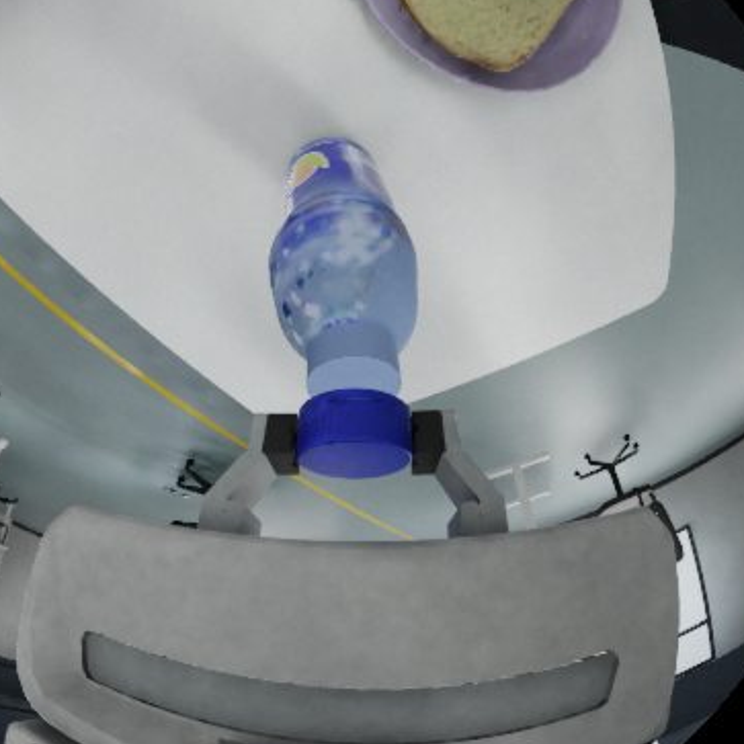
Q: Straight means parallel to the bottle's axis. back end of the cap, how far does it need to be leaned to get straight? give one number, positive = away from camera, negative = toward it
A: -4.9°
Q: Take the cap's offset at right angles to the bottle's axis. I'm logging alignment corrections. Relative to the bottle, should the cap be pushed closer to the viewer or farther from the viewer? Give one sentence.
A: It should be pushed closer to the viewer.
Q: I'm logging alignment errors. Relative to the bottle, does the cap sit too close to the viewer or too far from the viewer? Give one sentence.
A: It sits too far from the viewer.
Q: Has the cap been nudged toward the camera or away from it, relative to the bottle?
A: Away from it
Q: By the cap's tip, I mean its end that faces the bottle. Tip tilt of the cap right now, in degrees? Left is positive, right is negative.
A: -3.6°
